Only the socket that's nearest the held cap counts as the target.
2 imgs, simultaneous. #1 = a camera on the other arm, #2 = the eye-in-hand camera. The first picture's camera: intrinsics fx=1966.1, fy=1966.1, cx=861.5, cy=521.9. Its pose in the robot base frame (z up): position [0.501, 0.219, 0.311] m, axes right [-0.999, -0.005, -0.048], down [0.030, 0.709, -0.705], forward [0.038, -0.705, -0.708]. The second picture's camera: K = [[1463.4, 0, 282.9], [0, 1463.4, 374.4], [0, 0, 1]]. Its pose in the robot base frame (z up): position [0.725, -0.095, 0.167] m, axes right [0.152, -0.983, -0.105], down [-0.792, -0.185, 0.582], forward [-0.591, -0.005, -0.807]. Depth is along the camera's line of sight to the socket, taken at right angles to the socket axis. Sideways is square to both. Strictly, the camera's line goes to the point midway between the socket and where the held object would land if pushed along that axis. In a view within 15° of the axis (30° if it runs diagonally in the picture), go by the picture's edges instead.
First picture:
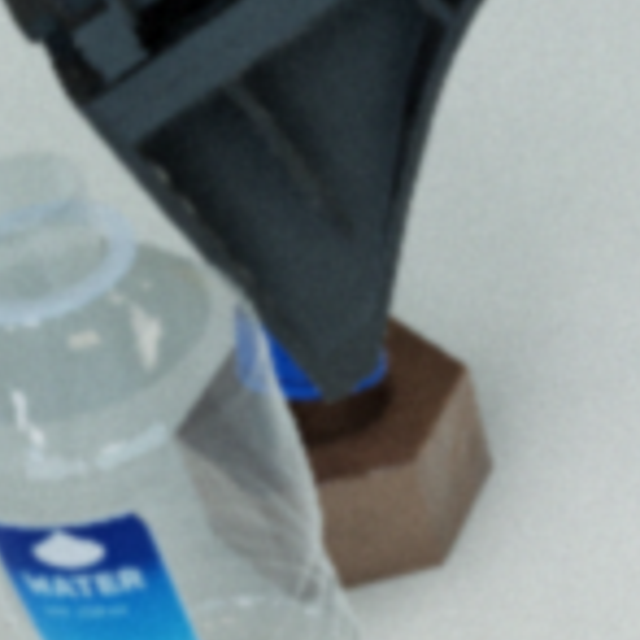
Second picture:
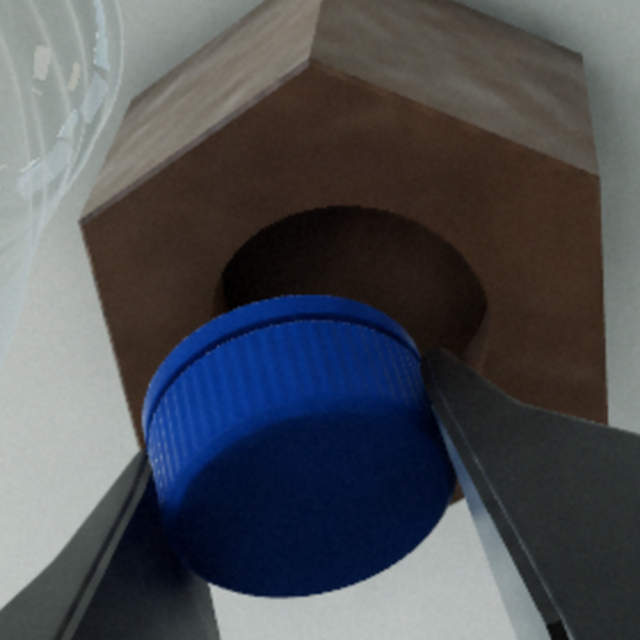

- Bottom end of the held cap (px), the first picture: (312,370)
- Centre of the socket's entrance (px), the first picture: (322,398)
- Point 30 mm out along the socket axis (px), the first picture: (287,289)
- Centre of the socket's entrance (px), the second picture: (349,328)
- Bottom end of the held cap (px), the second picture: (284,402)
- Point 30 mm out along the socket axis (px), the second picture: (327,504)
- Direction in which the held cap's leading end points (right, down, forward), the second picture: [-0.19, -0.69, 0.70]
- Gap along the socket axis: 13 mm
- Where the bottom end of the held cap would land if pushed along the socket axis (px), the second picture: (296,335)
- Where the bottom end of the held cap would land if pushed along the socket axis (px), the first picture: (326,415)
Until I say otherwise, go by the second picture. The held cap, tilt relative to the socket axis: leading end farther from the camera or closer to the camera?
Closer
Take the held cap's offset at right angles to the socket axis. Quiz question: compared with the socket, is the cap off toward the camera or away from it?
Away from it
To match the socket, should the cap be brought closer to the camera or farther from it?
Closer
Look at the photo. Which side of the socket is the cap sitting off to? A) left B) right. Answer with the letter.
A
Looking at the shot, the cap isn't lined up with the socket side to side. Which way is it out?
Left
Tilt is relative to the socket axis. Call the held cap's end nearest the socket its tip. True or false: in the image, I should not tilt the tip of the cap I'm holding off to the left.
True
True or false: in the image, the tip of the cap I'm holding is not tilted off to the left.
False
